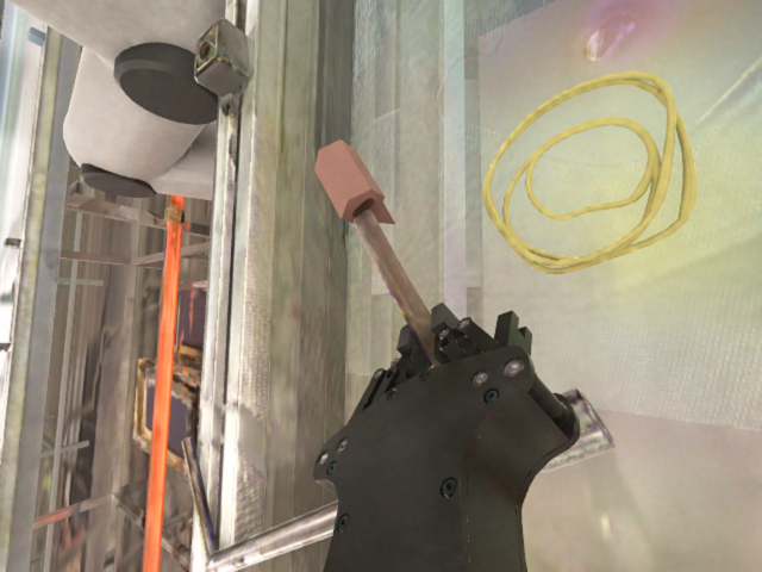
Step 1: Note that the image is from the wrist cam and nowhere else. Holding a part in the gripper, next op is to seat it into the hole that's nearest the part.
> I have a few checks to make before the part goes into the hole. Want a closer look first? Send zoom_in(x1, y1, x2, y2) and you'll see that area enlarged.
zoom_in(310, 160, 430, 280)
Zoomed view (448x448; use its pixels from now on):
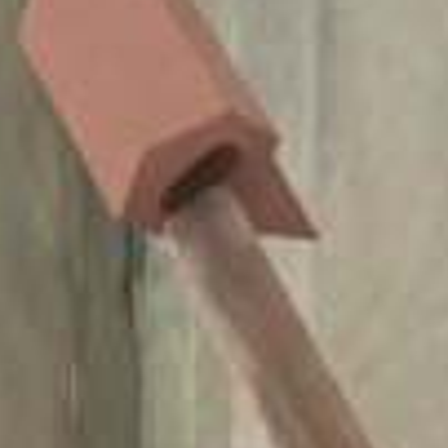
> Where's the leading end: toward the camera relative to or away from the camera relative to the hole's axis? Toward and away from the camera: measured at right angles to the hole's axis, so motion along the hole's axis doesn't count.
Away
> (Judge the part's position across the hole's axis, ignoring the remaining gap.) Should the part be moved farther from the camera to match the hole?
No
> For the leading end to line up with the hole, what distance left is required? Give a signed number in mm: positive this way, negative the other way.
-2.9
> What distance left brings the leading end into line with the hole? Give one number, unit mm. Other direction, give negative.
-2.9
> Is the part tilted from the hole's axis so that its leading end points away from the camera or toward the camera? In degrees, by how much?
9.1° toward
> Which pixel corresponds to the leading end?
(192, 208)
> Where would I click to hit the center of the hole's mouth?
(199, 180)
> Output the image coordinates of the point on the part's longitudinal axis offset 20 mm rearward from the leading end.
(257, 320)
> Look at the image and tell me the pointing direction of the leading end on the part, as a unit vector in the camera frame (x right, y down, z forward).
[-0.48, -0.85, 0.22]
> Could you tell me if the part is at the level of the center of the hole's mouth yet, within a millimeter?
Yes
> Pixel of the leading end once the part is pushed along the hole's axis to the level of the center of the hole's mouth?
(191, 205)
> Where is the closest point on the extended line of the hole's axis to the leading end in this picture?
(201, 183)
